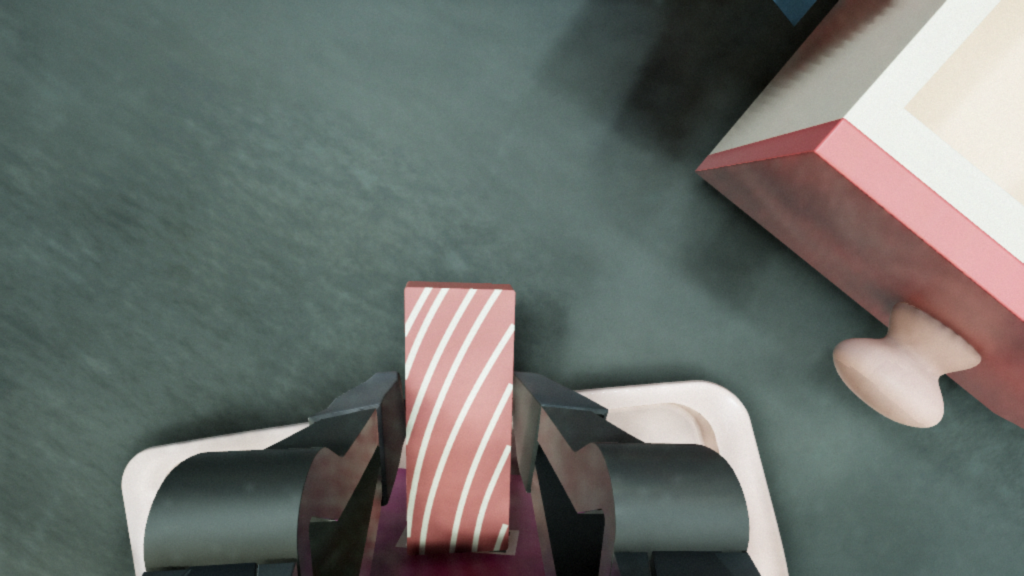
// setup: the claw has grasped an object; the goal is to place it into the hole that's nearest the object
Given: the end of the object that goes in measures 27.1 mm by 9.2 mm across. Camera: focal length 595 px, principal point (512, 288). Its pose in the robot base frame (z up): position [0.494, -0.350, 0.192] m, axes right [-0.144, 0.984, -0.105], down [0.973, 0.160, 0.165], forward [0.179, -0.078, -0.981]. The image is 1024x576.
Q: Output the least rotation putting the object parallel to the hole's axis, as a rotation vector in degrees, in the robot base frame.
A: [0, -1, 1]
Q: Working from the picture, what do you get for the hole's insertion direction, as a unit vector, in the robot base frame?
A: [0.99, 0.14, 0.00]
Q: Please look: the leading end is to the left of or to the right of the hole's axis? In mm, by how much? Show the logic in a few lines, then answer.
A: Leading end at (457, 543), hole at (458, 538)
Gap along the axis ≈ 0.1 mm
Pushed straight in, it lands at (457, 543)
Its miss has a component of 1.0 px to the left
Scale that way ≈ 3.62 px/mm
Offset = 1.0 / 3.62 = 0.3 mm
Answer: Left, 0.3 mm
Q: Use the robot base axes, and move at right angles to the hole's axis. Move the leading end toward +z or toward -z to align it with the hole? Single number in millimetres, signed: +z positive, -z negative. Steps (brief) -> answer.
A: Move to the right ≈ 0.3 mm, along [-0.14, 0.97, -0.20]
Move away from the viewer ≈ 2.5 mm, along [0.03, -0.20, -0.98]
z: 0.3 × -0.2 + 2.5 × -0.98 = -2.5 mm
Answer: -2.5
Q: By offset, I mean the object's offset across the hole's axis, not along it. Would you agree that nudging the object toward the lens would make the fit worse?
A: Yes
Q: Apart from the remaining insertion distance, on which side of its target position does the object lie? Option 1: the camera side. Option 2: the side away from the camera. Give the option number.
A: 1
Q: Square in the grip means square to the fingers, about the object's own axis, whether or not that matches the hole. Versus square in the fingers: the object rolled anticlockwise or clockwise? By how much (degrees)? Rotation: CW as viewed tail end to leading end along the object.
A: Anticlockwise, 1°
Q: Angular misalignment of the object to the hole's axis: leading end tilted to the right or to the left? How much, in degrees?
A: Left, 1°
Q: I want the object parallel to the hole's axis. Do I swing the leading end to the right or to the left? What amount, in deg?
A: Right, 1°
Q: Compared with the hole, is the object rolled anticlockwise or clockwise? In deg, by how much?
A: Anticlockwise, 13°
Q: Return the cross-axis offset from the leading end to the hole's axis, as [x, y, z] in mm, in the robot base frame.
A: [0.0, -0.2, -2.5]
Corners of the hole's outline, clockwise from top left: (415, 525), (510, 531), (506, 552), (405, 545)
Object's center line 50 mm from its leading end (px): (459, 369)
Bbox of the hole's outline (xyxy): [405, 525, 510, 552]
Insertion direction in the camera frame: [0.00, 0.99, 0.17]
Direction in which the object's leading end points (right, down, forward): [-0.03, 0.98, 0.18]
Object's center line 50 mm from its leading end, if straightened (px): (455, 368)
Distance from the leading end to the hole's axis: 2.6 mm
